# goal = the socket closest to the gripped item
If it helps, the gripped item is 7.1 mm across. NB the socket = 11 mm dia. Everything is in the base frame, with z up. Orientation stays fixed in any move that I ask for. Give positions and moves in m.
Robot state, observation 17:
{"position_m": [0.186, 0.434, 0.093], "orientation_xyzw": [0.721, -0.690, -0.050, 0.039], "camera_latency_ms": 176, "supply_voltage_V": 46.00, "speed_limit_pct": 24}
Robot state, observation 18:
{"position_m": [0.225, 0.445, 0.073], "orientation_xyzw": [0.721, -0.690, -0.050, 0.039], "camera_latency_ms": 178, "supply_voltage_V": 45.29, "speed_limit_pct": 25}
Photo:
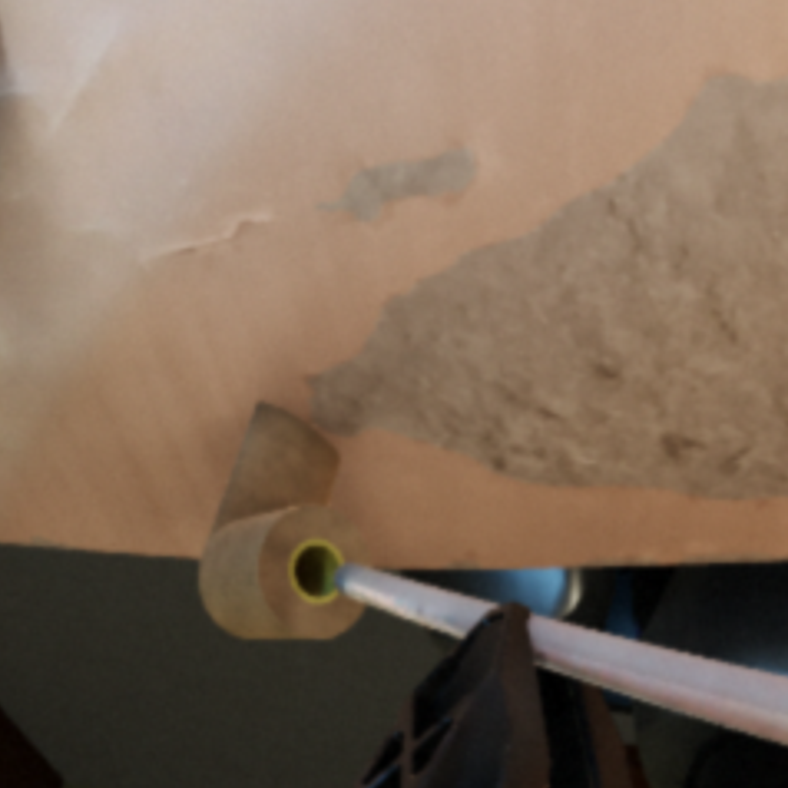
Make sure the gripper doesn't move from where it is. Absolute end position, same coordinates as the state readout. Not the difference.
[0.225, 0.445, 0.073]
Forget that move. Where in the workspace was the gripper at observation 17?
[0.186, 0.434, 0.093]
